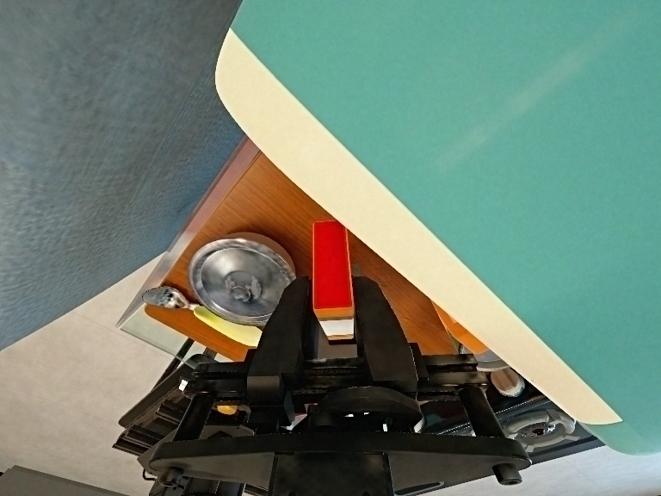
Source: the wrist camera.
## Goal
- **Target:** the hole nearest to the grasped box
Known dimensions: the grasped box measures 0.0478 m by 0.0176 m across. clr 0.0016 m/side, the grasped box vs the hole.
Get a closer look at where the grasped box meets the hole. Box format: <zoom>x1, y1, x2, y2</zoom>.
<zoom>270, 250, 410, 390</zoom>
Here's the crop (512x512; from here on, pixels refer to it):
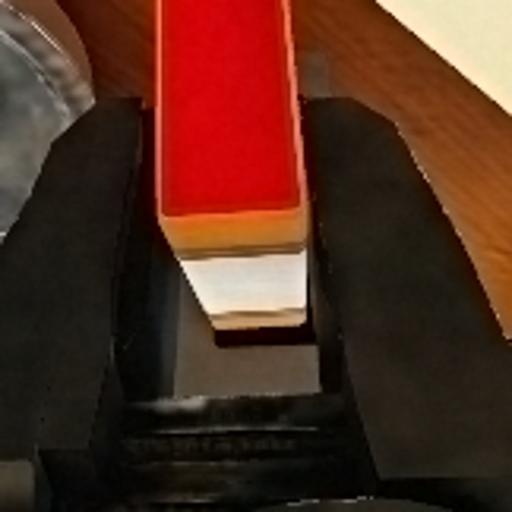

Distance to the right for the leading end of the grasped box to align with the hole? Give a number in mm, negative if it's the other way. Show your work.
Leading end at (252, 204), hole at (262, 211)
Gap along the axis ≈ 0.4 mm
Pushed straight in, it lands at (252, 204)
Its miss has a component of 8.7 px to the left
Scale that way ≈ 4.92 px/mm
Offset = 8.7 / 4.92 = 1.8 mm
Final answer: 1.8

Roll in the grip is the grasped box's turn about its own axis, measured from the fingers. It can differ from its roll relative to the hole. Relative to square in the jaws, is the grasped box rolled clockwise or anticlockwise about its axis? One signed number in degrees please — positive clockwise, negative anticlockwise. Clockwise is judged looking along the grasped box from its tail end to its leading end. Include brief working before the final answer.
Across its leading end, its midline runs from (209, 206) to (295, 201)
Square in the fingers, that would run from (209, 206) to (295, 202)
So it's rolled about 1° anticlockwise
Final answer: -1
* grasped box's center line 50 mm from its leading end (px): (235, 106)
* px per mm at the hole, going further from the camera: 4.9
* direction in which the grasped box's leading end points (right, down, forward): [0.08, 0.52, 0.85]
